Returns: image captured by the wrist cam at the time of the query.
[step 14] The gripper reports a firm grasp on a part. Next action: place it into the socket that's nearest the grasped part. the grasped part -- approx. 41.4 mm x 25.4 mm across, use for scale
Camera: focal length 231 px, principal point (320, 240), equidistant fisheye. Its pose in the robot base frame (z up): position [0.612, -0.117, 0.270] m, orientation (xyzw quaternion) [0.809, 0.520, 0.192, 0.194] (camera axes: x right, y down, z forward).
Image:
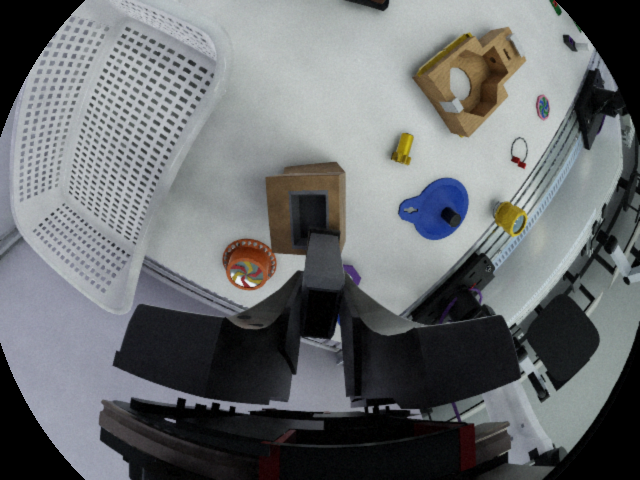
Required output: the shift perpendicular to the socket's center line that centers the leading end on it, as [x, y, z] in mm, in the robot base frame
[-25.6, -1.8, -8.8]
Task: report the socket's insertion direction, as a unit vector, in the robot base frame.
[0.30, 0.22, -0.93]
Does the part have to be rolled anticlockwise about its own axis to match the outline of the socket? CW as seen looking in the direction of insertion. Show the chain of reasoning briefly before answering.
Across its leading end, its midline runs from (306, 249) to (336, 253)
Matched to the socket, that would run from (306, 251) to (336, 251)
So it's rolled about 8° clockwise
Answer: Yes
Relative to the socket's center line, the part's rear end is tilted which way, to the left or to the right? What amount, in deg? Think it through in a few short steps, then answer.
Leading end at (321, 251)
50 mm back along its center line: (320, 279)
If it were straight, that would be at (305, 280)
The difference has a component of 15.2 px to the right
At about 1.5 px/mm, that's 15.2 / 1.5 = 10.1 mm
Its rear end leans asin(10.1 / 50) = 12° that way, so its leading end points to the left
Answer: 12° right
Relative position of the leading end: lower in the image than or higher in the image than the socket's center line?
Lower
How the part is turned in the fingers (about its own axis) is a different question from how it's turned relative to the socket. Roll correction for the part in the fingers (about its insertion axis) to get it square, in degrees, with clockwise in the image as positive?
-7°
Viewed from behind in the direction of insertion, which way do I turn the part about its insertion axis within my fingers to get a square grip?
Anticlockwise
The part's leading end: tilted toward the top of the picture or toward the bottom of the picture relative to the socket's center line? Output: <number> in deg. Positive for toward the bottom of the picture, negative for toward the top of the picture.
1
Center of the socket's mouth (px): (309, 221)
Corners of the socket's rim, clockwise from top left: (290, 194), (325, 194), (326, 247), (294, 245)
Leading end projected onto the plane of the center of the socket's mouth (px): (323, 248)
